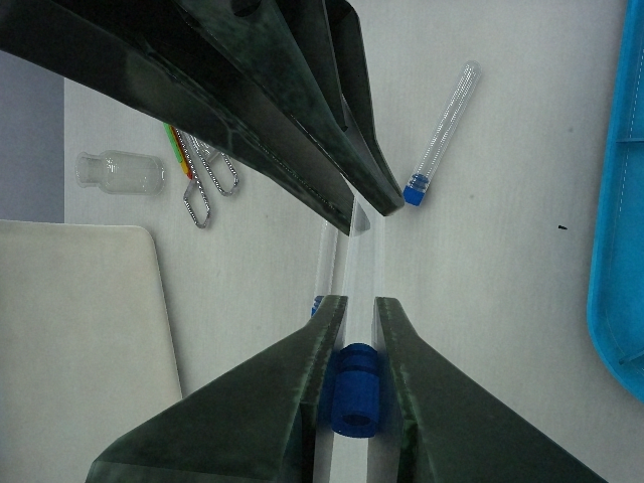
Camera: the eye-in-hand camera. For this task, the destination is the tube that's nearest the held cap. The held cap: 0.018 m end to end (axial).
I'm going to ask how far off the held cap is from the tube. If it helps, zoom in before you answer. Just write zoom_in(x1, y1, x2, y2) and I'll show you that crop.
zoom_in(280, 300, 430, 450)
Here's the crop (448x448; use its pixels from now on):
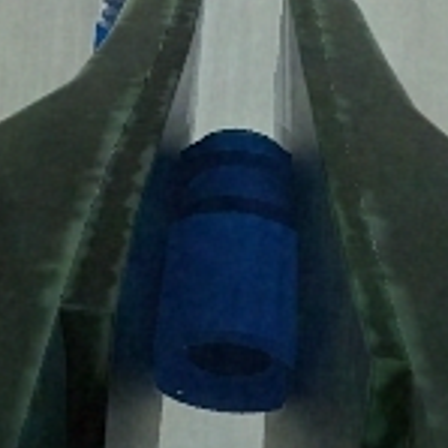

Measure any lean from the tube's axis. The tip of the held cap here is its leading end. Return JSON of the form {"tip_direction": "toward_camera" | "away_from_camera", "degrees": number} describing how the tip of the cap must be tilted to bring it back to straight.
{"tip_direction": "away_from_camera", "degrees": 5}

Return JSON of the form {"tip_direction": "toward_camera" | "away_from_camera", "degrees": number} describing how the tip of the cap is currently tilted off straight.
{"tip_direction": "toward_camera", "degrees": 5}

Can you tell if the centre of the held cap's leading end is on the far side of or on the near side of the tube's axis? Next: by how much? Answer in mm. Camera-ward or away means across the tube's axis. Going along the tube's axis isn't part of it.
Near side, 0.4 mm

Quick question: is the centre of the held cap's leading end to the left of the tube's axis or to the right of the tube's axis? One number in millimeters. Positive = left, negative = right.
-0.1
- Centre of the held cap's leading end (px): [239, 157]
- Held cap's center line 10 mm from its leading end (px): [233, 271]
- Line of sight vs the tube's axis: 50°
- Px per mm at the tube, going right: 12.4
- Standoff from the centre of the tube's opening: 0.7 mm
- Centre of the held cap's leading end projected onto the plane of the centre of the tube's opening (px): [239, 150]
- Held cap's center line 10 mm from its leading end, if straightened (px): [231, 264]
